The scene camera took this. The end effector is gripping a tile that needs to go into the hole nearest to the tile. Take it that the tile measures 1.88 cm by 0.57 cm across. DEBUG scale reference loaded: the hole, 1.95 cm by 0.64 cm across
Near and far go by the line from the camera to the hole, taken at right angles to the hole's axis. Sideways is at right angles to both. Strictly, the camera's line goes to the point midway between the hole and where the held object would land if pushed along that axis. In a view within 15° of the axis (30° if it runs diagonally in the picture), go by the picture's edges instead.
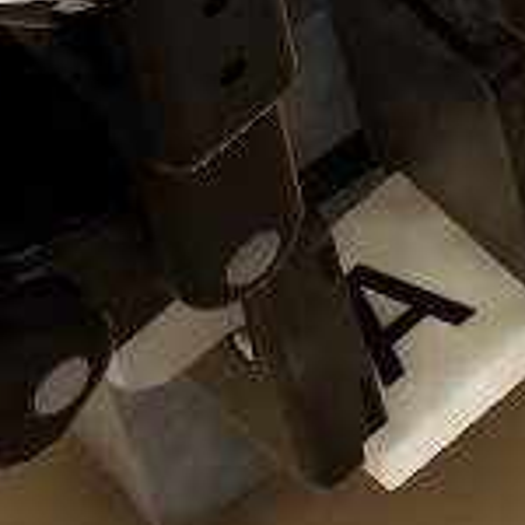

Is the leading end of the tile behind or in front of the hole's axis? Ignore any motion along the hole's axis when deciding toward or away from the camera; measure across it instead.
in front

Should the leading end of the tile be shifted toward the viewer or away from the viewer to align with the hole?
away

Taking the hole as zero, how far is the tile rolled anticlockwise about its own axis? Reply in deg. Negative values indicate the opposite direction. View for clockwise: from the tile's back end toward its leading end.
0

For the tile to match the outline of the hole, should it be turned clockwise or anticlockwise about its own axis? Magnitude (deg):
0°

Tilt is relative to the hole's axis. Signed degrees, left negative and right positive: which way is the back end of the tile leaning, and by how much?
+6°

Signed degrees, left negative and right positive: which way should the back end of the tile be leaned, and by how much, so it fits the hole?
-6°

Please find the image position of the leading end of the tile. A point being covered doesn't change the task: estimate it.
(316, 257)

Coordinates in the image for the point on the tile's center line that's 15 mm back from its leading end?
(443, 372)

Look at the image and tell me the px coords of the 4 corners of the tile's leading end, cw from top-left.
(222, 315), (399, 164), (410, 201), (234, 351)

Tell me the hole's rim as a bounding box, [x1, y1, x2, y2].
[255, 63, 465, 241]

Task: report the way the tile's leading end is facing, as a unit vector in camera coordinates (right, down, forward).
[-0.66, -0.60, 0.45]

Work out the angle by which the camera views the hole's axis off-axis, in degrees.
60°

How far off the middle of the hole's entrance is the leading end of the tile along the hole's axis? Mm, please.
7.1 mm

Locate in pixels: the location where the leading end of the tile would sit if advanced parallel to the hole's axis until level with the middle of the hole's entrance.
(266, 198)
